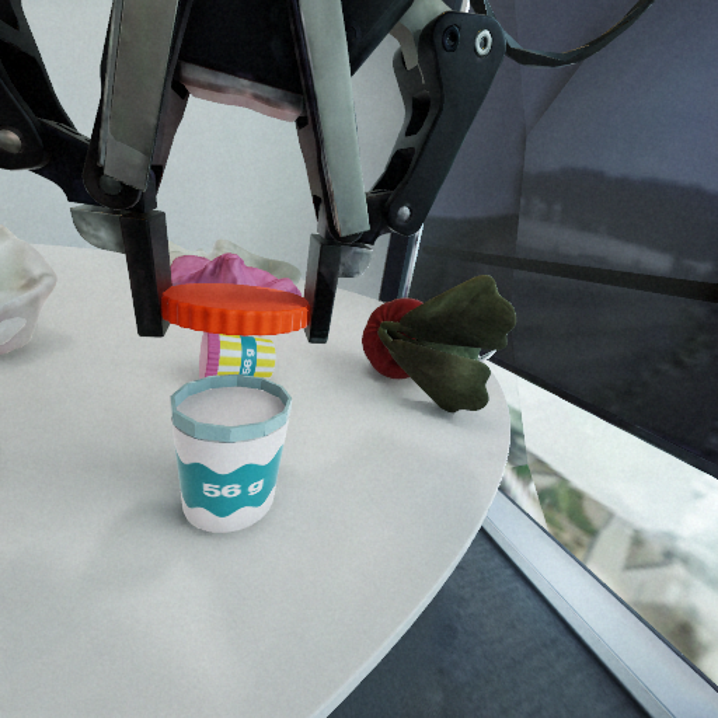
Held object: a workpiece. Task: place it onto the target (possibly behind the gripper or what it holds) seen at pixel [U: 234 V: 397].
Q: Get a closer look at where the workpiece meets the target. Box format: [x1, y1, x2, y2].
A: [110, 220, 350, 460]
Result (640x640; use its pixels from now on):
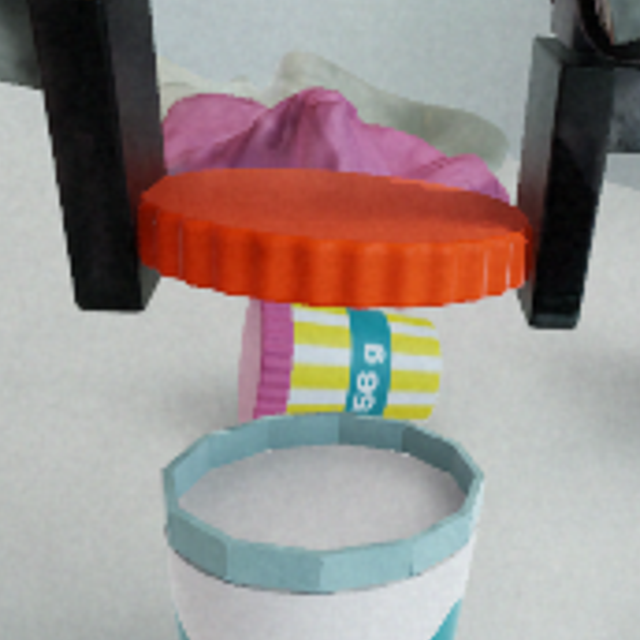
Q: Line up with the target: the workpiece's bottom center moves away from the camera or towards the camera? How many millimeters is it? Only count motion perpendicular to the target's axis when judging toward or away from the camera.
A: towards, 1 mm
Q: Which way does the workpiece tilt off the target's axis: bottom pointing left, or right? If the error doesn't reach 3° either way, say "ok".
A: ok
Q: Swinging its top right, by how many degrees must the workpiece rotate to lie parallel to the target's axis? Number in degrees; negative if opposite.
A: +1
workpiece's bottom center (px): (347, 256)
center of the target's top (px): (332, 472)
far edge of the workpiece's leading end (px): (349, 218)
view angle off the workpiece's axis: 76°
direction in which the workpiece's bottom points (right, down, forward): [-0.13, 0.94, 0.33]
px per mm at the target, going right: 7.0
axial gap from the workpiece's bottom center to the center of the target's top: 33 mm
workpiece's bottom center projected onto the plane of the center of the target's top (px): (338, 470)
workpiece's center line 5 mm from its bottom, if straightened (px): (349, 221)
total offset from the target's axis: 1 mm
